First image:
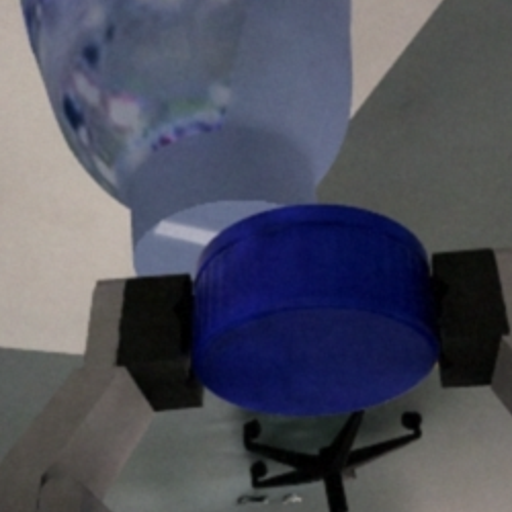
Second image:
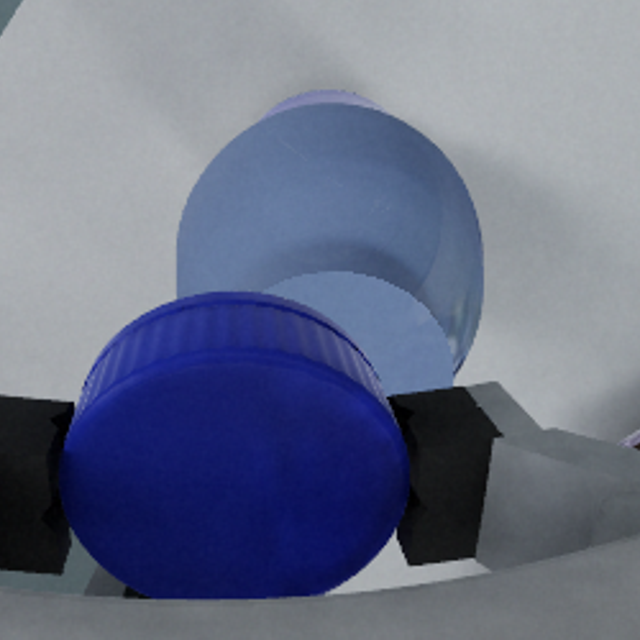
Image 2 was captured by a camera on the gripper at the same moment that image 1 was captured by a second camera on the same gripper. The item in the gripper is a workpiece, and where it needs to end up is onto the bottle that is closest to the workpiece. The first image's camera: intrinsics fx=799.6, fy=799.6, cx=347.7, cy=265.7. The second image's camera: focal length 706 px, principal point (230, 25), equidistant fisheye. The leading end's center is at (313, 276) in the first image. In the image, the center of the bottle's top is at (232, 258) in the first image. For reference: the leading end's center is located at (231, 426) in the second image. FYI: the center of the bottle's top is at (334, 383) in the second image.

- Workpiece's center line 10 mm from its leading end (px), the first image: (316, 326)
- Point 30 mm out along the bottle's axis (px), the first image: (255, 410)
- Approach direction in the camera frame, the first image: [-0.20, -0.82, 0.54]
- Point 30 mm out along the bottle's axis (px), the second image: (339, 499)
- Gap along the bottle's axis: 0.89 cm
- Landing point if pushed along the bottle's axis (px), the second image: (239, 398)
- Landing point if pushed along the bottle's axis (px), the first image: (304, 235)

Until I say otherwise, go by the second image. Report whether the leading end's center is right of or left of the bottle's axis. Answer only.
Left

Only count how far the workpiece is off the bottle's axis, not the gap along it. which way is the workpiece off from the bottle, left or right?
left

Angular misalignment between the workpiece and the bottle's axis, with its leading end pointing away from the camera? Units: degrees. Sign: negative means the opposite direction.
-1

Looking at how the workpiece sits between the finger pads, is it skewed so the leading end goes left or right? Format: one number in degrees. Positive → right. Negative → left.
1

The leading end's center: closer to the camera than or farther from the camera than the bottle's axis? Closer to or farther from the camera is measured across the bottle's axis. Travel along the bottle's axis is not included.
Farther

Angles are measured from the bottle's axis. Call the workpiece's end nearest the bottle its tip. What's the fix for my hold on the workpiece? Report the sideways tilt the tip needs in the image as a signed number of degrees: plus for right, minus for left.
8°

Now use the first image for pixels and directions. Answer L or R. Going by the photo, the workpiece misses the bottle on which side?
R

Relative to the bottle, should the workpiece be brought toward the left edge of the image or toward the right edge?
It should be brought toward the left edge.
